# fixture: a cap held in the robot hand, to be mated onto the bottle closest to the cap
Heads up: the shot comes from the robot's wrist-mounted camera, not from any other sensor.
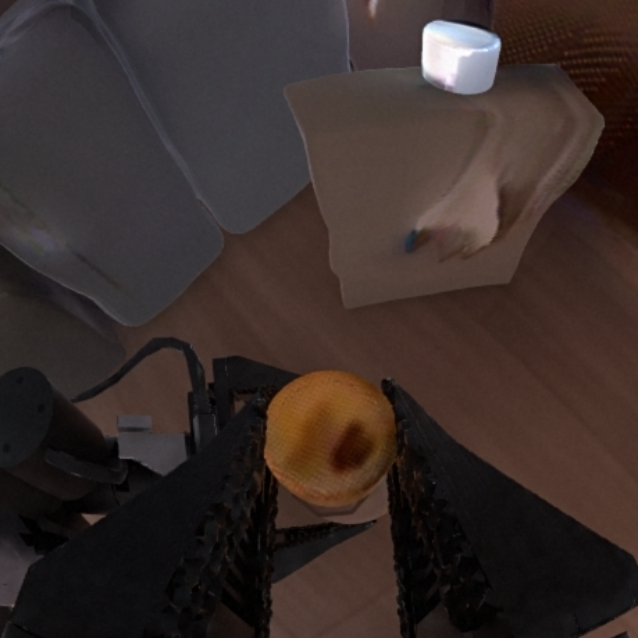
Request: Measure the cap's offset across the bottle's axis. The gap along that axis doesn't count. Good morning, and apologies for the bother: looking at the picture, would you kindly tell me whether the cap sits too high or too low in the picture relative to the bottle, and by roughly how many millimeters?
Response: Too high, by 8 mm

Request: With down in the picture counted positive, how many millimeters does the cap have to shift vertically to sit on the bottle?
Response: 8 mm

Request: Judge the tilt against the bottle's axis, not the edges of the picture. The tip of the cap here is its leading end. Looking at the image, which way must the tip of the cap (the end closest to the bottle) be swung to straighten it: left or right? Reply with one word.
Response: right

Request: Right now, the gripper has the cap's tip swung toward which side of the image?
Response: Left

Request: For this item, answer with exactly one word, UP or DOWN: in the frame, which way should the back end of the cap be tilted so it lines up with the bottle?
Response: DOWN

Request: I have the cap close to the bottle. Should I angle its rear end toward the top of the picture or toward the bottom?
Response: Bottom

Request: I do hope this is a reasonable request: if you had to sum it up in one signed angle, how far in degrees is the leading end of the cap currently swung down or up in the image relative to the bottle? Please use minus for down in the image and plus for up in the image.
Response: -14°

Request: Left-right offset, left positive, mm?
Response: -1 mm
